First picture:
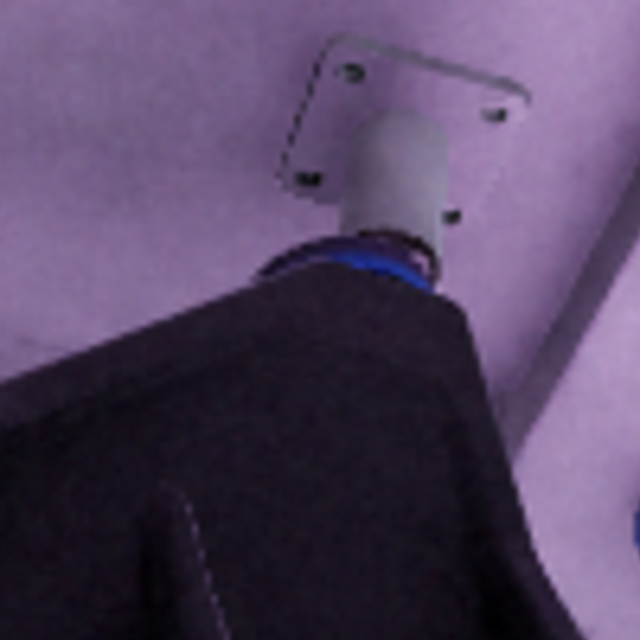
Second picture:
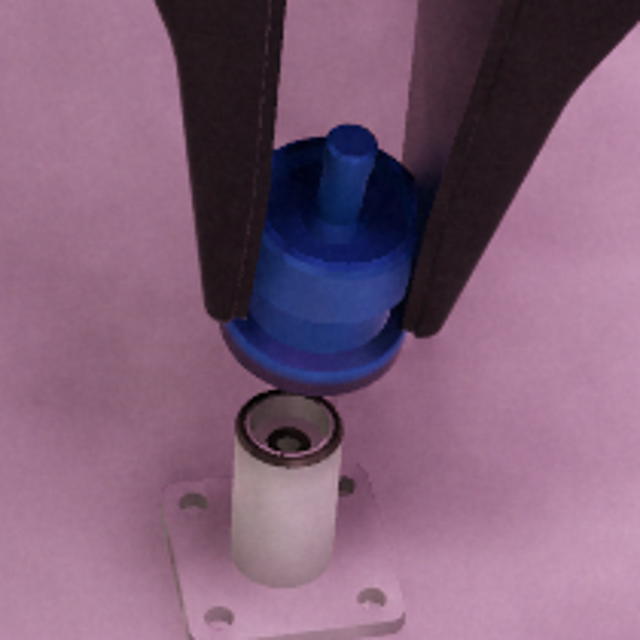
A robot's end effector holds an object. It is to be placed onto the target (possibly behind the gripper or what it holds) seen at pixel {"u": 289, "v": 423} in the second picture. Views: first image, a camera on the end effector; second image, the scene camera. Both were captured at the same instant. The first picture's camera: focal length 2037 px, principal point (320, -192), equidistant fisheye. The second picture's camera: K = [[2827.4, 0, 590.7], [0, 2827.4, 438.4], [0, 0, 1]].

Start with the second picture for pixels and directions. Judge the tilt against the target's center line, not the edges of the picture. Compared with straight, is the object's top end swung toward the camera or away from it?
The top end is swung toward the camera.
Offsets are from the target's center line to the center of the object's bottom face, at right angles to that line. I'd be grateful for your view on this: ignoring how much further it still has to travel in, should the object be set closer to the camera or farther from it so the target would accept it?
closer
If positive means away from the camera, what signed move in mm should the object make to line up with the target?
-4 mm
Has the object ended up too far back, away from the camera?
Yes
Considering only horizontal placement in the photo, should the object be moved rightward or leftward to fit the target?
It should be moved leftward.
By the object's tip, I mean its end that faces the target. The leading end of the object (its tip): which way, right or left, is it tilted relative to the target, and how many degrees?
Left, 5°
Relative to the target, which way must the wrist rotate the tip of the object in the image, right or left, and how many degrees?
Right, 5 degrees
